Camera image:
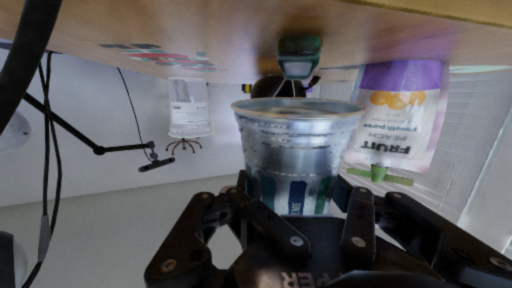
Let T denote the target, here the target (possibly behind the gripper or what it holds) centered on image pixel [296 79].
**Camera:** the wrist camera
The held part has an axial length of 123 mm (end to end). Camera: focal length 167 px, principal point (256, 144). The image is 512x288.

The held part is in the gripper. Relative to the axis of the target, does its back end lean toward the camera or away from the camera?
away
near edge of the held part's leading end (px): (292, 114)
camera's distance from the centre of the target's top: 13.5 cm
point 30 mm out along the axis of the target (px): (292, 120)
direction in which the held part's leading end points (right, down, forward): [0.00, -0.93, -0.36]
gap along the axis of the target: 16.6 mm
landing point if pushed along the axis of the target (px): (295, 79)
